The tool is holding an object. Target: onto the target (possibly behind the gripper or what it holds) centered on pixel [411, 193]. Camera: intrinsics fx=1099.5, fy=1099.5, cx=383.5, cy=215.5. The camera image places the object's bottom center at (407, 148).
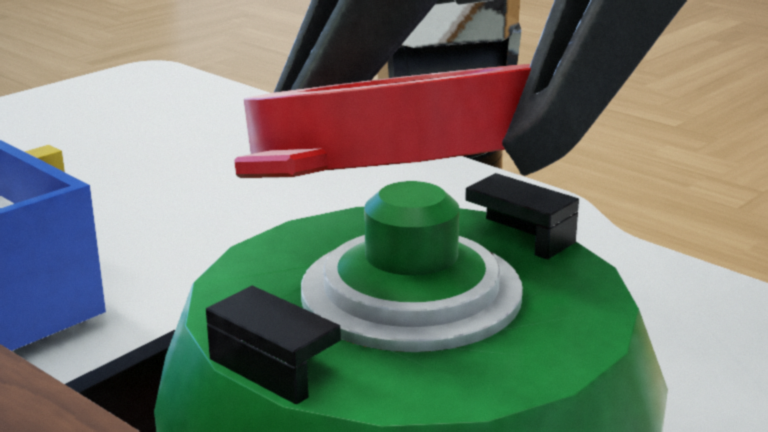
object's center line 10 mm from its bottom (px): (402, 99)
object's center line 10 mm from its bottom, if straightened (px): (408, 101)
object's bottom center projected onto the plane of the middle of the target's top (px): (407, 194)
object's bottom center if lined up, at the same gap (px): (411, 147)
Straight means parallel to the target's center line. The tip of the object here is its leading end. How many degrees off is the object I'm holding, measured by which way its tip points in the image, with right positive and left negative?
7°
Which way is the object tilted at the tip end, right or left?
Right
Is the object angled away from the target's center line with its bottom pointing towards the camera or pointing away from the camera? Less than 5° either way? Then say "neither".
towards
